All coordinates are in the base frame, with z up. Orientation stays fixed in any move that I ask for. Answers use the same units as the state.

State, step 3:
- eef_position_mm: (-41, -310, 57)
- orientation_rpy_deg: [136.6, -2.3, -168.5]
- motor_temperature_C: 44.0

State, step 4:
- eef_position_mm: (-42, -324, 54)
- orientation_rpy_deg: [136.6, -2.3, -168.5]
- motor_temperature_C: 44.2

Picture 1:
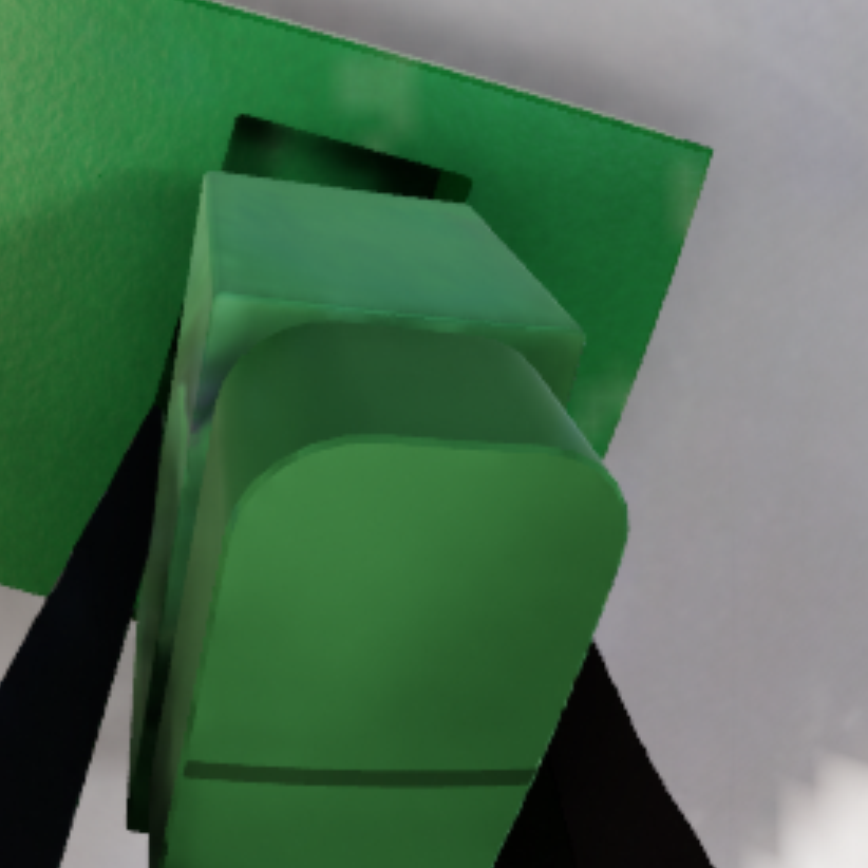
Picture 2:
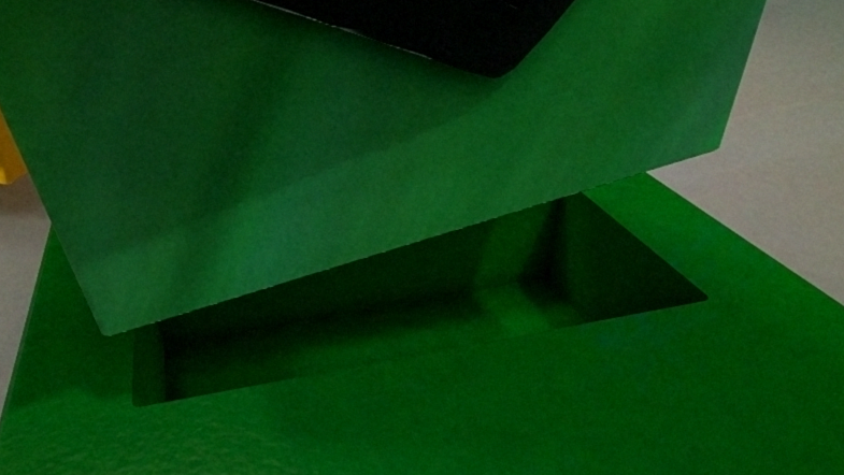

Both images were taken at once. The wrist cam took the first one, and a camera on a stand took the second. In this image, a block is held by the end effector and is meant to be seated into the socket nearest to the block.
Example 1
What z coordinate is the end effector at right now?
54 mm

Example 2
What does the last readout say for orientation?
[136.6, -2.3, -168.5]
